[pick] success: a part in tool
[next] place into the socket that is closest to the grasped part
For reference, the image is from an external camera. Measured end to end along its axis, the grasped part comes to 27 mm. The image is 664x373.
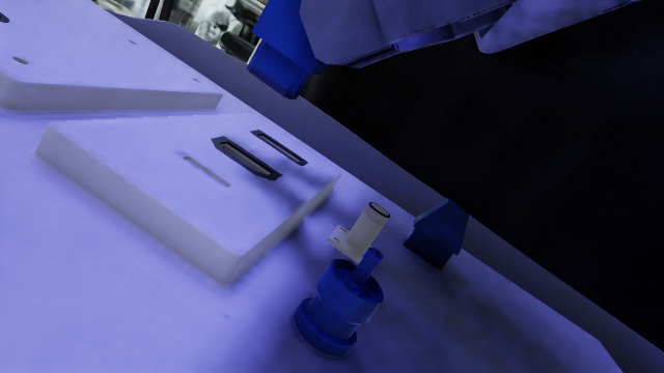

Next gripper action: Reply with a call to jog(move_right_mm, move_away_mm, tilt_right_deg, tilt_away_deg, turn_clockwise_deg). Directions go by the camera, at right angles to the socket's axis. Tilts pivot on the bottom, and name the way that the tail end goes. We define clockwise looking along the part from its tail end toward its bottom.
jog(4.5, -0.9, 0, 5, 0)
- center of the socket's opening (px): (245,158)
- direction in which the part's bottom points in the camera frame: [-0.54, 0.78, 0.32]
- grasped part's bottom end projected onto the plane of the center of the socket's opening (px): (232,150)
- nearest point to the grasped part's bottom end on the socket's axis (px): (283,92)
